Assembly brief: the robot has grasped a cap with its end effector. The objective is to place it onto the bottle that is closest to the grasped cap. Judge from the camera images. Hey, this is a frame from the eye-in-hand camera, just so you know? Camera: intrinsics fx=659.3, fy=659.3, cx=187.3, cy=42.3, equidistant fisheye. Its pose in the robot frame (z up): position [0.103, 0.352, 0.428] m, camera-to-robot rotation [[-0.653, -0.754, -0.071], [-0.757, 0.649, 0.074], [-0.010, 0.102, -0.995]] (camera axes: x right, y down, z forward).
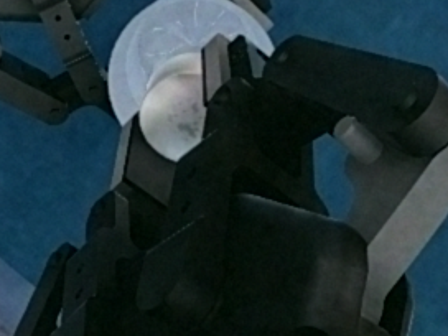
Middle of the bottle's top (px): (194, 93)
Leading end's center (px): (194, 98)
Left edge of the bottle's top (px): (144, 93)
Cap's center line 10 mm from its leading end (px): (192, 112)
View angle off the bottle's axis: 10.3 degrees
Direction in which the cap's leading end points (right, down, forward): [0.08, -0.36, 0.93]

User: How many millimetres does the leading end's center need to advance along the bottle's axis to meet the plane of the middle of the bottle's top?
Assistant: Hard to tell from nearly end-on: probably 0 to 22 mm. A side view would settle it.
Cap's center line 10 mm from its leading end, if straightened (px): (194, 104)
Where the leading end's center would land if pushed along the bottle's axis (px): (194, 93)

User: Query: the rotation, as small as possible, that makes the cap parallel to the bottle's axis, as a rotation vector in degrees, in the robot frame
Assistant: [13, 9, 0]

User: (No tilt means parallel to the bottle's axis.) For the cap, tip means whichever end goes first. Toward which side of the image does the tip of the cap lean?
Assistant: Right

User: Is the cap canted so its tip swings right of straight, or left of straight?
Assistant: Right

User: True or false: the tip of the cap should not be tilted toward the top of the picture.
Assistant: True

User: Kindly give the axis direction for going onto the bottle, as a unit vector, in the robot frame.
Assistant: [0.00, 0.00, -1.00]

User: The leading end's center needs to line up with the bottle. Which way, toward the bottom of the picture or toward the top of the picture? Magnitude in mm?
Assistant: 0.0 mm
